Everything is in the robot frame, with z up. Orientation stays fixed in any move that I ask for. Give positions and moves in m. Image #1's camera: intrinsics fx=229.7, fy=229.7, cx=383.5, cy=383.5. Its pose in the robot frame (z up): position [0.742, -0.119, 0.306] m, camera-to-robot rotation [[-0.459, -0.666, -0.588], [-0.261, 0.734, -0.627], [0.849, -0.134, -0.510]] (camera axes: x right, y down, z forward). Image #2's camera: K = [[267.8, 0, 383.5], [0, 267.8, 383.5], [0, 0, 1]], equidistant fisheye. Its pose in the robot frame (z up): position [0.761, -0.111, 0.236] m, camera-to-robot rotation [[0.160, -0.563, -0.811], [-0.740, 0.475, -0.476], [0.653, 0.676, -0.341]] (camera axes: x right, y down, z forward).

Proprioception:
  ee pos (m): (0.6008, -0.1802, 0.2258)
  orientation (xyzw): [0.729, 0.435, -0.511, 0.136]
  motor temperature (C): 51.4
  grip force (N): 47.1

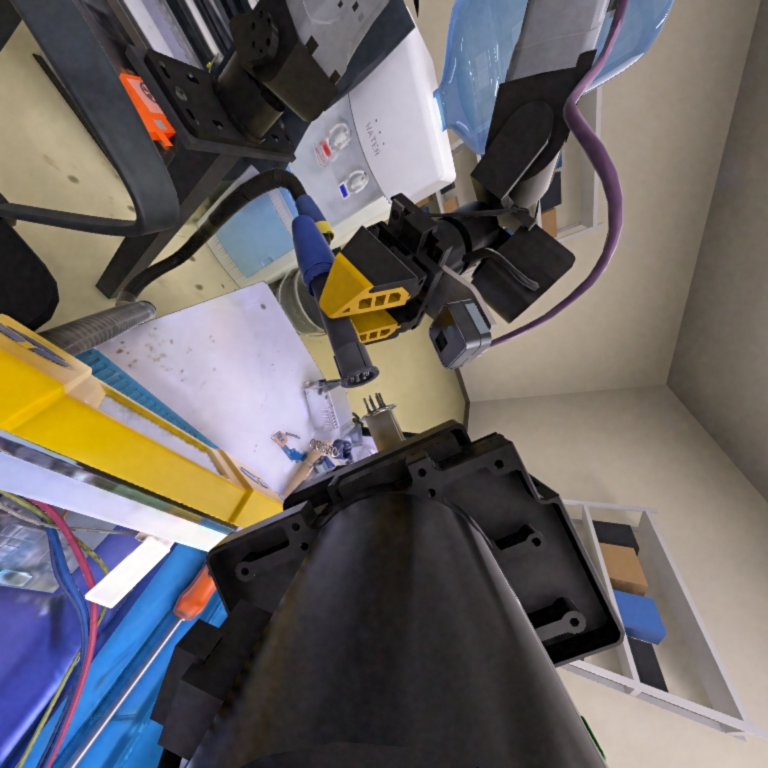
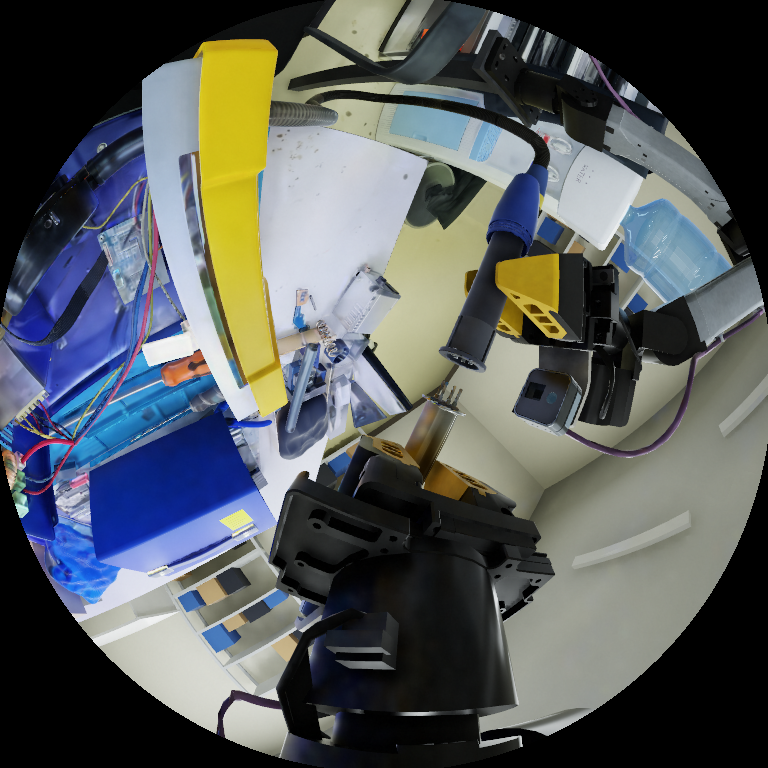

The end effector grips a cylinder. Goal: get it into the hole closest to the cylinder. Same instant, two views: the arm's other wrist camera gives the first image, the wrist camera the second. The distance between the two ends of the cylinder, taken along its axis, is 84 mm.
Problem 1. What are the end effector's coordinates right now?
(0.6008, -0.1802, 0.2258)

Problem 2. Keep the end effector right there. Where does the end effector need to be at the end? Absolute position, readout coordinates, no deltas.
(0.6008, -0.1802, 0.2258)
